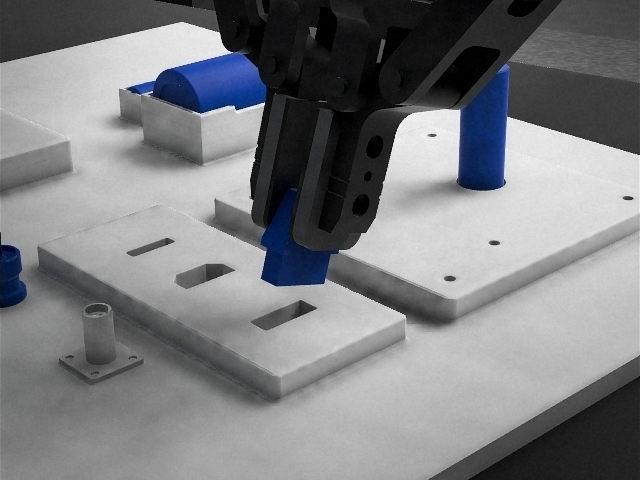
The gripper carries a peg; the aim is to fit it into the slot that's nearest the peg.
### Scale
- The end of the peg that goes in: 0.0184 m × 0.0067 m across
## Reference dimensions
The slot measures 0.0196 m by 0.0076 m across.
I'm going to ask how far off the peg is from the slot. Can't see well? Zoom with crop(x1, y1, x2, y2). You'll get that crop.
crop(190, 200, 340, 350)
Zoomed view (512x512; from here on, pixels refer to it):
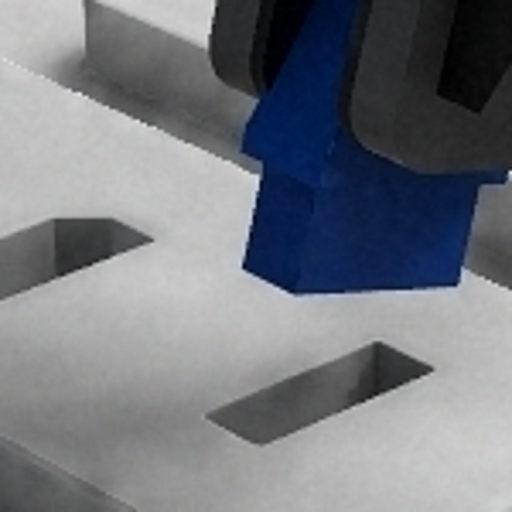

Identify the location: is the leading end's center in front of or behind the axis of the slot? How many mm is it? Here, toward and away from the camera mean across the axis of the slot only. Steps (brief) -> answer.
Leading end at [351, 277], slot at [319, 391]
Gap along the axis ≈ 10.2 mm
Pushed straight in, it lands at [353, 388]
Its miss has a component of 1.9 px away from the viewer
Scale that way ≈ 5.55 px/mm
Offset = 1.9 / 5.55 = 0.3 mm
Answer: Behind, 0.3 mm

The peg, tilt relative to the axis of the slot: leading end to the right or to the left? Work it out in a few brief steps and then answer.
Leading end at [351, 277]
10 mm back along its center line: [375, 161]
If it were straight, that would be at [348, 166]
The difference has a component of 27.6 px to the right
At about 12.32 px/mm, that's 27.6 / 12.32 = 2.2 mm
Its tail end leans asin(2.2 / 10) = 13° that way, so its leading end points to the left
Answer: Left

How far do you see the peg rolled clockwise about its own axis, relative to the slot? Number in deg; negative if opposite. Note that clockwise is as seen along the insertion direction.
1

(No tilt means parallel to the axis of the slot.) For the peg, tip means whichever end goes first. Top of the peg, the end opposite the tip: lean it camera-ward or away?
Camera-ward

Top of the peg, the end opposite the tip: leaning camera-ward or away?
Away
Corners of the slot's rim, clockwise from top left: [199, 414], [376, 339], [437, 368], [259, 445]
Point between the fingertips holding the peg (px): [406, 37]
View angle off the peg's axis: 75°
